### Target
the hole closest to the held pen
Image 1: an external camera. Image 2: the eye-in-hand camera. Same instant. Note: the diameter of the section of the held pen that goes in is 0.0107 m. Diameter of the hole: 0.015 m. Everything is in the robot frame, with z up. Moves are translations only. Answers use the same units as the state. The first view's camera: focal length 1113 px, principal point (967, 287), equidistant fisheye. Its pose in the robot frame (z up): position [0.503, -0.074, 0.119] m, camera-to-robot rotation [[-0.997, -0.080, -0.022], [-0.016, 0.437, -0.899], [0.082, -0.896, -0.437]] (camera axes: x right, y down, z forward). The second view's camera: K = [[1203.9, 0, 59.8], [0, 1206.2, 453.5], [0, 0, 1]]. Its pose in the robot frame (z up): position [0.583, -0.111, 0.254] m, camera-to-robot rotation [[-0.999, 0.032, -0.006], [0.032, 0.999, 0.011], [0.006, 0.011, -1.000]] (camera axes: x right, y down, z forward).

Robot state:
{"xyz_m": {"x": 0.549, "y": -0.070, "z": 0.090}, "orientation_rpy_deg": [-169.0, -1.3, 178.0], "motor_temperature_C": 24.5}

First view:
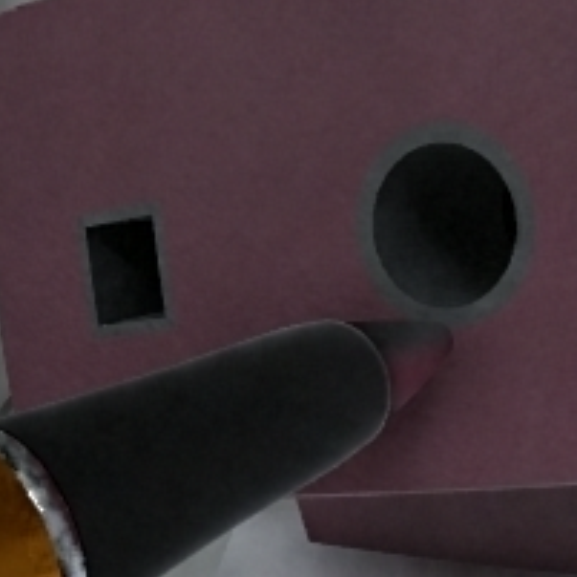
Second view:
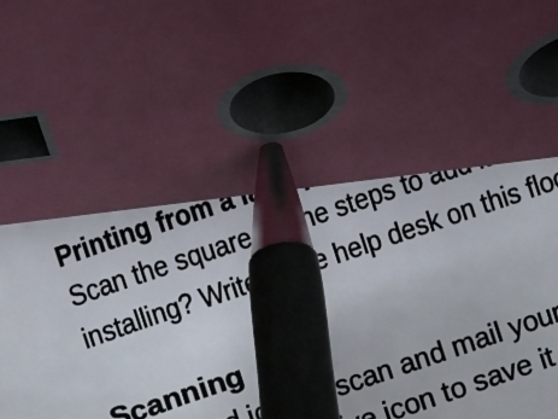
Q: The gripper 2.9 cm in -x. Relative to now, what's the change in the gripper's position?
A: {"x": -0.029, "y": 0.000, "z": 0.000}

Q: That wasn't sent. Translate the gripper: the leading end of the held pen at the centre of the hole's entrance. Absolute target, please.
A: {"x": 0.549, "y": -0.074, "z": 0.100}
